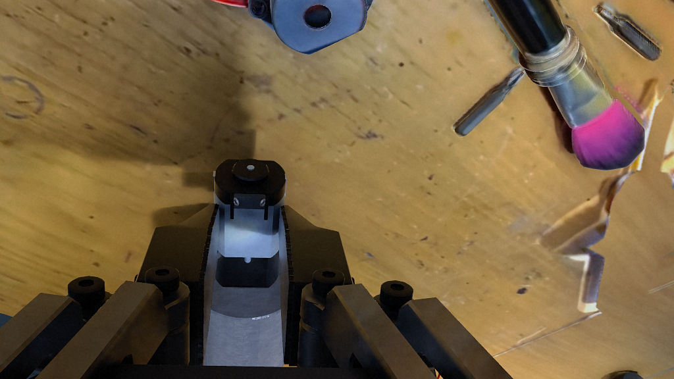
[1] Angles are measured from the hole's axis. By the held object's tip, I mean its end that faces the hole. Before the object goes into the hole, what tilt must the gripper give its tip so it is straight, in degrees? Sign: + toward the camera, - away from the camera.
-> -8°
